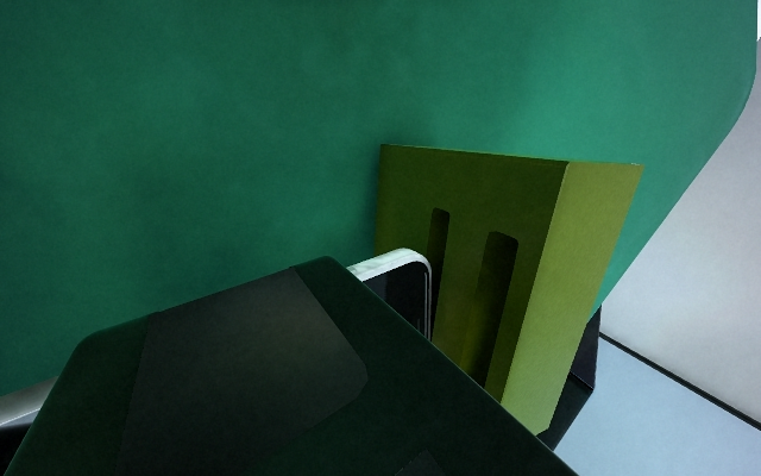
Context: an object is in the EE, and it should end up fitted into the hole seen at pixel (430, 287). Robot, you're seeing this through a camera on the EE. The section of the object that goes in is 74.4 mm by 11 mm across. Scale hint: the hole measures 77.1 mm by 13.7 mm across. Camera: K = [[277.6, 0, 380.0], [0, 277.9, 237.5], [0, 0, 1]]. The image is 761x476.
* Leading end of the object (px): (424, 314)
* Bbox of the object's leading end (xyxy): [417, 257, 433, 363]
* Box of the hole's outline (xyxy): [414, 205, 450, 360]
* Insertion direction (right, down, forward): [0.91, -0.09, 0.41]
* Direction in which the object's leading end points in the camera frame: [0.83, -0.27, 0.48]
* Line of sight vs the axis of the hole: 57 degrees
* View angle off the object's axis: 59 degrees
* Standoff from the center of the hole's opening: 0.006 m
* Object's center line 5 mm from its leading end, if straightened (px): (415, 317)
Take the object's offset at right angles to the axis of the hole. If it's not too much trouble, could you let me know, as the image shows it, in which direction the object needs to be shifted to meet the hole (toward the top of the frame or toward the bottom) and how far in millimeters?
Toward the top of the frame, 12 mm
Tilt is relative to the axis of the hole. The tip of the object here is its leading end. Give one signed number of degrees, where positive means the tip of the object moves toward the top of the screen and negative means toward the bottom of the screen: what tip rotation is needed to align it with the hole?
-12
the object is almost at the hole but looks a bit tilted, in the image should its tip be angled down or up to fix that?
its tip should be angled down.
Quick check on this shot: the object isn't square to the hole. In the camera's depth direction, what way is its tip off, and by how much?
Away from the camera, 2°
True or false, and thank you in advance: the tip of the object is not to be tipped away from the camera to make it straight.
True
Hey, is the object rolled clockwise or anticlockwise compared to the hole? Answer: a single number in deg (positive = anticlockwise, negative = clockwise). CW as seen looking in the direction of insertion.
-1
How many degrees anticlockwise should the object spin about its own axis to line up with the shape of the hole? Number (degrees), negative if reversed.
1
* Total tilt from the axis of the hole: 12 degrees
